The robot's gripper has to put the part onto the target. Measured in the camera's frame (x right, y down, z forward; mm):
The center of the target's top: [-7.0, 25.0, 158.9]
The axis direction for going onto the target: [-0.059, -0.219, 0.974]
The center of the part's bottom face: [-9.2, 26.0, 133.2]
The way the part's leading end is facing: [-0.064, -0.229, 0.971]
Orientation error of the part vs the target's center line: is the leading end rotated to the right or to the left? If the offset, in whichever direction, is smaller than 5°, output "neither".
neither

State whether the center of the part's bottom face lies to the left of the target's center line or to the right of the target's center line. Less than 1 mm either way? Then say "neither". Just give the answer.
Left

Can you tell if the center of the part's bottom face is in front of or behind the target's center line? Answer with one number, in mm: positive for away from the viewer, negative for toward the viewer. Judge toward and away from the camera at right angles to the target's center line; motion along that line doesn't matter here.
-4.7
